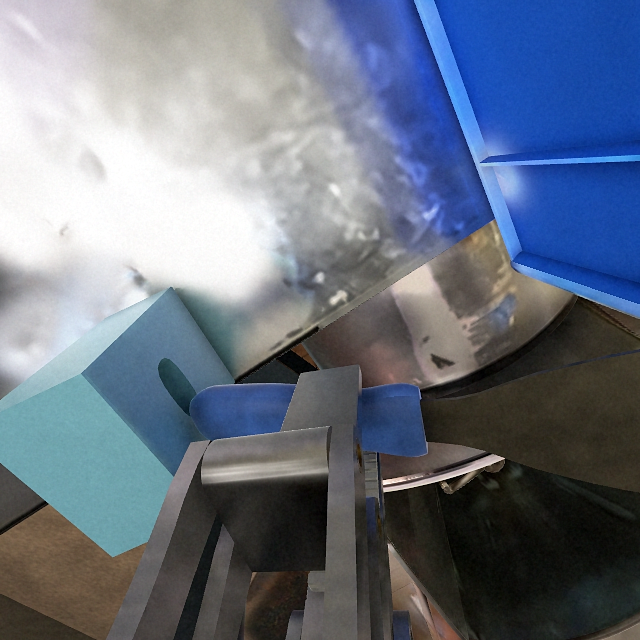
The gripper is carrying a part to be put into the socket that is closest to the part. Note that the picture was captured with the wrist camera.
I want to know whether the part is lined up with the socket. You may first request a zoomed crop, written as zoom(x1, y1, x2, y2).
zoom(70, 270, 410, 610)
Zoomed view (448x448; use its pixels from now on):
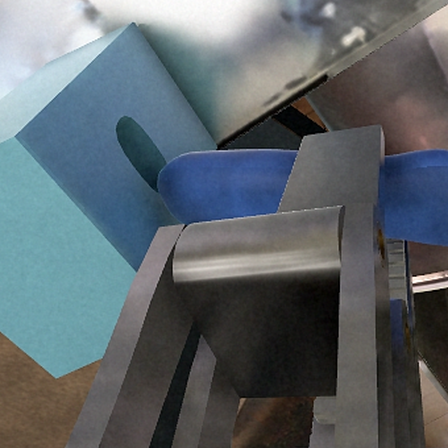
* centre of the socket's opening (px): (145, 155)
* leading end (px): (168, 191)
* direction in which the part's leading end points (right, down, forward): [-0.92, 0.09, 0.38]
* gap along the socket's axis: 4 mm
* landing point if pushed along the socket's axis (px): (158, 196)
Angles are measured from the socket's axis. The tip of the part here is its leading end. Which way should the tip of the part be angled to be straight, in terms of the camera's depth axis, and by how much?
Toward the camera, 20°
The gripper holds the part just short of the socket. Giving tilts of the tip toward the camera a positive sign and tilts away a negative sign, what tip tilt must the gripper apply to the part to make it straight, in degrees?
+20°
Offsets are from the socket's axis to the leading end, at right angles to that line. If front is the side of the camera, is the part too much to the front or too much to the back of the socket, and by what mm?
Too much to the front, 3 mm.
